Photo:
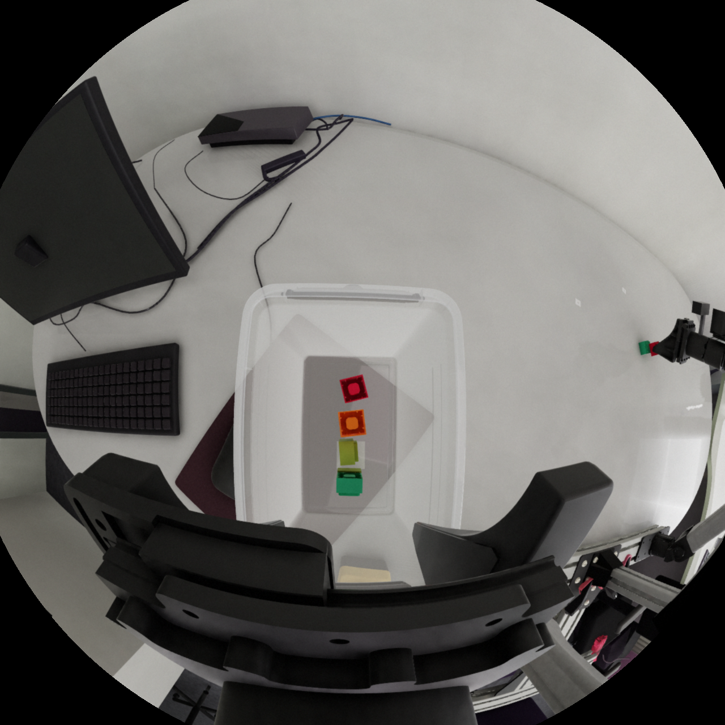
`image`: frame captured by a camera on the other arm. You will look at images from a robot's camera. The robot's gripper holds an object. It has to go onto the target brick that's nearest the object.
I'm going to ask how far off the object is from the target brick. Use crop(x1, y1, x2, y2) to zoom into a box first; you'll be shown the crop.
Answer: crop(600, 300, 700, 400)
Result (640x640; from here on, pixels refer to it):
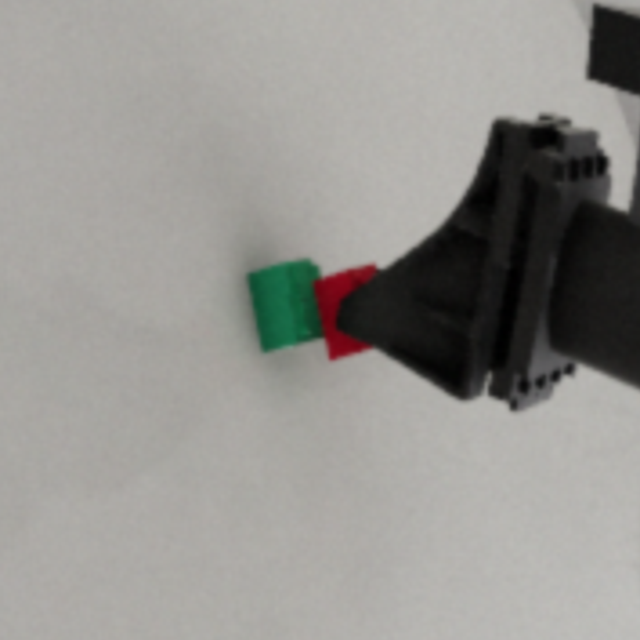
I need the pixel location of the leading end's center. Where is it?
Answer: (335, 317)
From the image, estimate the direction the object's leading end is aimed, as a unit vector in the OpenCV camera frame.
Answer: [-0.04, 0.19, 0.98]
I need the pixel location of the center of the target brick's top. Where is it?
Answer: (313, 297)
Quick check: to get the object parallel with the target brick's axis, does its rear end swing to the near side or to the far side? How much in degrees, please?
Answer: 0°
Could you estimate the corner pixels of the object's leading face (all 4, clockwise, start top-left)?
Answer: (312, 281), (341, 274), (358, 352), (329, 361)
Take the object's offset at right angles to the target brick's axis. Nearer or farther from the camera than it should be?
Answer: farther
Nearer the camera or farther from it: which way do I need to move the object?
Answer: Nearer the camera.
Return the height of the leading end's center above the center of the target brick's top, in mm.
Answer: 2 mm
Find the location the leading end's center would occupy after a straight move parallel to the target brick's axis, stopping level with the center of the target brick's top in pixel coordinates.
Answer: (332, 318)
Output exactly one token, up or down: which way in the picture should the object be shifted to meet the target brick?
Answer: up
